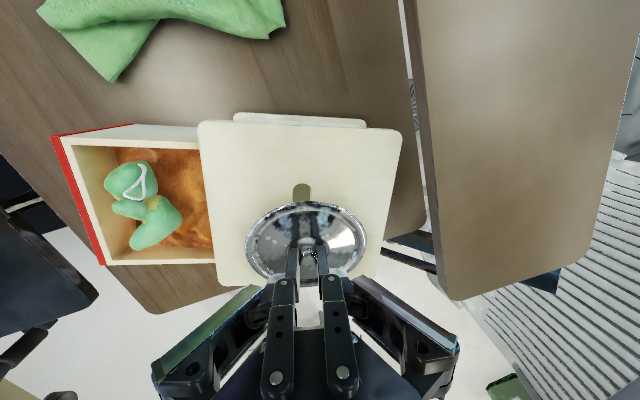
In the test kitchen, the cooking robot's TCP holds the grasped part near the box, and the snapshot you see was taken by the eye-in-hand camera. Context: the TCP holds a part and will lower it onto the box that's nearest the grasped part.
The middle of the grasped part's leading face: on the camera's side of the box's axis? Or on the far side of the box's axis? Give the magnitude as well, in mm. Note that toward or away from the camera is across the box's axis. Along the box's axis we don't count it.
22 mm to the far side

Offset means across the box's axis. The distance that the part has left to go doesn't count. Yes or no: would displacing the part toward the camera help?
Yes
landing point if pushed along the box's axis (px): [306, 239]
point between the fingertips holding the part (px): [307, 257]

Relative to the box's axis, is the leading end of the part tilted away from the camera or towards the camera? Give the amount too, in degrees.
12° towards

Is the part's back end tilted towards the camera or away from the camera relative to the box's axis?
away
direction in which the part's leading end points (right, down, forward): [-0.10, -0.58, 0.81]
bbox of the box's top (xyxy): [193, 119, 405, 287]
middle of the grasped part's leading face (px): [307, 248]

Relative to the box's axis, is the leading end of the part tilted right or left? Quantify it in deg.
1° right
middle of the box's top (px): [302, 216]
